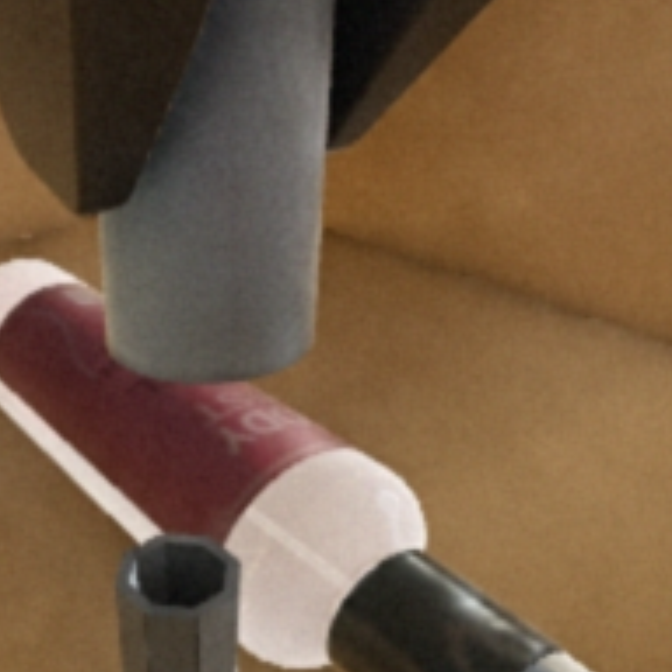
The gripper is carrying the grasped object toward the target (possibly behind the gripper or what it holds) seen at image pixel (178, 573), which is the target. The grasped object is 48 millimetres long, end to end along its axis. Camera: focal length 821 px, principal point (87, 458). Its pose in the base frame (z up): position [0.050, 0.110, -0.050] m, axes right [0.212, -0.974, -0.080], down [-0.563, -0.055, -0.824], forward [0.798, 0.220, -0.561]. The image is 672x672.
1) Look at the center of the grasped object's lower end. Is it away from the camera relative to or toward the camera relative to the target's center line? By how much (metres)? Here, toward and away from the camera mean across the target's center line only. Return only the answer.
0.0015 m away

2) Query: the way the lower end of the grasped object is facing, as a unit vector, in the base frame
[-0.01, -0.01, -1.00]

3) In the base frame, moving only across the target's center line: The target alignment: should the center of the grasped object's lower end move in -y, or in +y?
+y

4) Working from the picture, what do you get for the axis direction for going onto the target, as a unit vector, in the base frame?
[0.00, 0.00, -1.00]

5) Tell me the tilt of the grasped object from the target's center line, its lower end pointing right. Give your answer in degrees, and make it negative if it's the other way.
1

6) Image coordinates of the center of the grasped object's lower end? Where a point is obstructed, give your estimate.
(208, 335)

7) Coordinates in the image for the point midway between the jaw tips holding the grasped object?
(176, 166)

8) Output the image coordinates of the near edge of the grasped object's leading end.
(211, 384)

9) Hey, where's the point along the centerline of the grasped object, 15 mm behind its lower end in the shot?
(207, 148)

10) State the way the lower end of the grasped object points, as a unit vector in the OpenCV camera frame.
[0.09, 0.83, 0.55]

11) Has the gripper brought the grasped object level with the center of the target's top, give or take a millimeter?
no

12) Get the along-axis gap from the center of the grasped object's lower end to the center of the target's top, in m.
0.0254

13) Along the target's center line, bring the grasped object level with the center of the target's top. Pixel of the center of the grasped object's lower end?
(207, 563)
